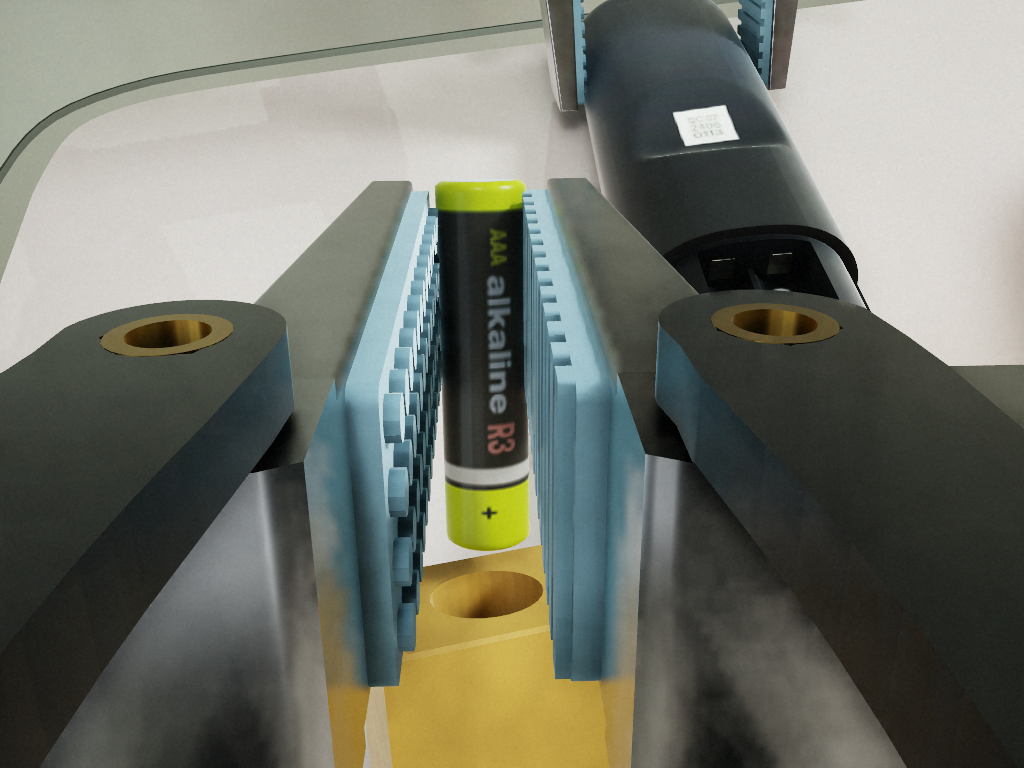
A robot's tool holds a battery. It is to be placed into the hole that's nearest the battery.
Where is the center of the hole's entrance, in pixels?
[486, 593]

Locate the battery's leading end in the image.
[488, 544]

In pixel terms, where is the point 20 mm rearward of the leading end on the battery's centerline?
[484, 388]

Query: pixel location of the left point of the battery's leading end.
[447, 545]

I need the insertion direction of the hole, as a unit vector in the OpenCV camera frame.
[0.07, 0.98, 0.20]

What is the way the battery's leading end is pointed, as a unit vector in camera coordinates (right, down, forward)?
[0.01, 0.97, 0.24]

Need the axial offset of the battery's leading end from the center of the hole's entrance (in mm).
3

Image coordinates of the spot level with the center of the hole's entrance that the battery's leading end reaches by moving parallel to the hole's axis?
[490, 567]

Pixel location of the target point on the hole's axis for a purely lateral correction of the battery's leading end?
[484, 568]

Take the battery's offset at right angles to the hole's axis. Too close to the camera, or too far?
Too far.

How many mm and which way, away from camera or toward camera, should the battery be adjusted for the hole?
8 mm toward the camera.

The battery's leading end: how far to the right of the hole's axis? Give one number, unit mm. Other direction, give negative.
1

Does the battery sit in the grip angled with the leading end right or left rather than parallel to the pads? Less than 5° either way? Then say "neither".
neither

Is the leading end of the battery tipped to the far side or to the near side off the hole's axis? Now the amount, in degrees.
3° to the far side

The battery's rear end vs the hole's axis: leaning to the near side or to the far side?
Near side

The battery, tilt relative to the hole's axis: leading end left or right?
Left

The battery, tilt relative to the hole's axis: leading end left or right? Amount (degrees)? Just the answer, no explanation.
3° left

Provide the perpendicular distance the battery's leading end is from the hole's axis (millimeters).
8
